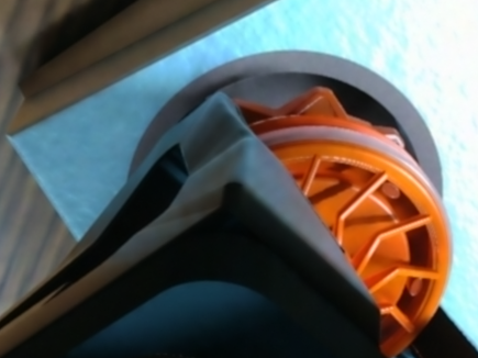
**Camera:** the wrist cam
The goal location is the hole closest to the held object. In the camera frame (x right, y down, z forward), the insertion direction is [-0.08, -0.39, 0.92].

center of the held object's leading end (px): (286, 208)
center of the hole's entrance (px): (286, 205)
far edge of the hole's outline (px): (314, 318)
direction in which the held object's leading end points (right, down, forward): [-0.12, -0.45, 0.88]
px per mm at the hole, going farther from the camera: 4.5
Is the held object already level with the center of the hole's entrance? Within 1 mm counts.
no
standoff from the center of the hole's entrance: 0.72 cm
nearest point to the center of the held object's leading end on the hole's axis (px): (289, 221)
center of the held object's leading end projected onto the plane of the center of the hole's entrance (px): (282, 193)
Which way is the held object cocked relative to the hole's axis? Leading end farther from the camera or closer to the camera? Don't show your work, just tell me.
closer
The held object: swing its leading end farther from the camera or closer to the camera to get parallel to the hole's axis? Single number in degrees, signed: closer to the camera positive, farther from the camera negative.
-4.3
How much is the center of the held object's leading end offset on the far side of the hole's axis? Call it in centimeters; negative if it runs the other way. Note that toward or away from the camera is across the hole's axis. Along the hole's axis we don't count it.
-0.28
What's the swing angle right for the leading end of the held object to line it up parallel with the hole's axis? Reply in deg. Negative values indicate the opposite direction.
+1.0
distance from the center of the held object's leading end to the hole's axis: 0.28 cm
